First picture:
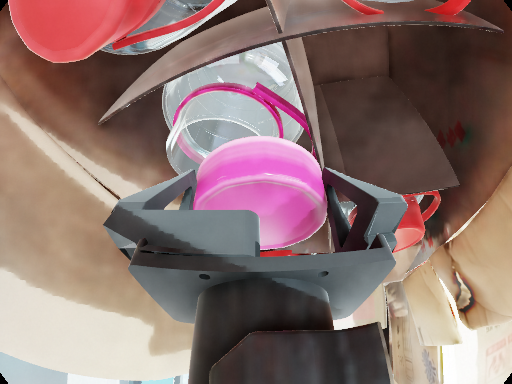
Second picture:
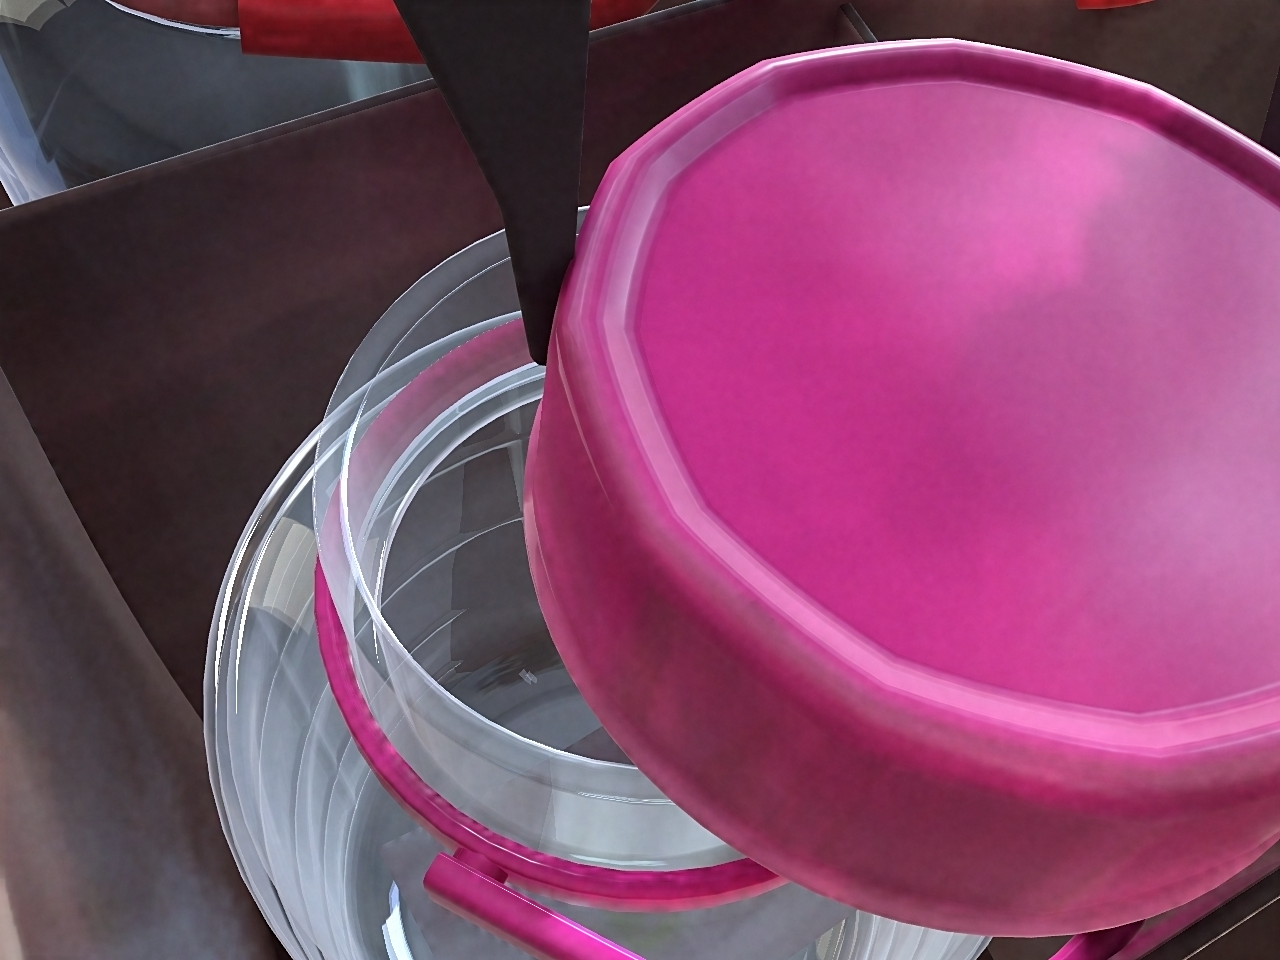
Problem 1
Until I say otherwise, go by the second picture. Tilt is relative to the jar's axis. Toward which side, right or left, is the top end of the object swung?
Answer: right
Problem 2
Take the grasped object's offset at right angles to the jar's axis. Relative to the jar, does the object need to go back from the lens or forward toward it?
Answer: Back from the lens, 2.4 mm.
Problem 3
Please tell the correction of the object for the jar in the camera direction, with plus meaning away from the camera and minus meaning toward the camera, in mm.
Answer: +2.4 mm
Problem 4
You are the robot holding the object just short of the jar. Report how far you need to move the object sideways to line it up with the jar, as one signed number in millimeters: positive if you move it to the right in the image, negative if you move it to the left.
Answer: -38.8 mm
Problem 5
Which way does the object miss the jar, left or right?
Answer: right
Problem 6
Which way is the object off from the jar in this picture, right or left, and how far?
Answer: Right, 38.8 mm
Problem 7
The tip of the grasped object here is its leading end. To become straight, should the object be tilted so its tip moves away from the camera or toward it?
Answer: It should be tilted so its tip moves away from the camera.
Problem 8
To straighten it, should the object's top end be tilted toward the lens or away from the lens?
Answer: Toward the lens, 6.2 degrees.
